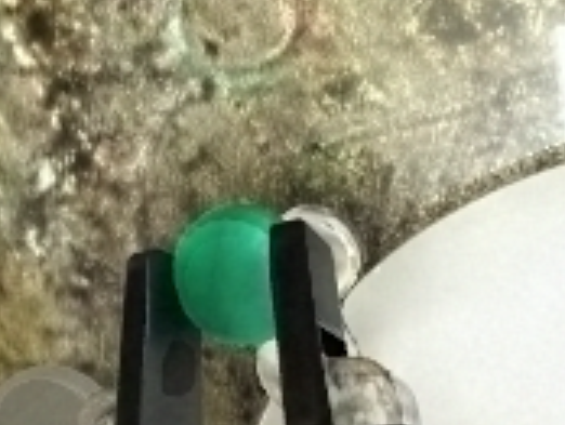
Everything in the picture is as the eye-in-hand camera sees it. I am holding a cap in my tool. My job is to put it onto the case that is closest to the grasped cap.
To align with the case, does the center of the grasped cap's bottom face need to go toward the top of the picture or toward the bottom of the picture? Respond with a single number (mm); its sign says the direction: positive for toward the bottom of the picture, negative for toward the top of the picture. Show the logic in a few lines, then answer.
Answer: Leading end at (245, 268), case at (309, 262)
Gap along the axis ≈ 34.6 mm
Pushed straight on, it lands at (283, 226)
Its miss has a component of 32.7 px toward the top of the picture
Scale that way ≈ 3.34 px/mm
Offset = 32.7 / 3.34 = 9.8 mm
Answer: 9.8
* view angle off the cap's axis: 28 degrees
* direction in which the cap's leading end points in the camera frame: [0.31, -0.10, 0.95]
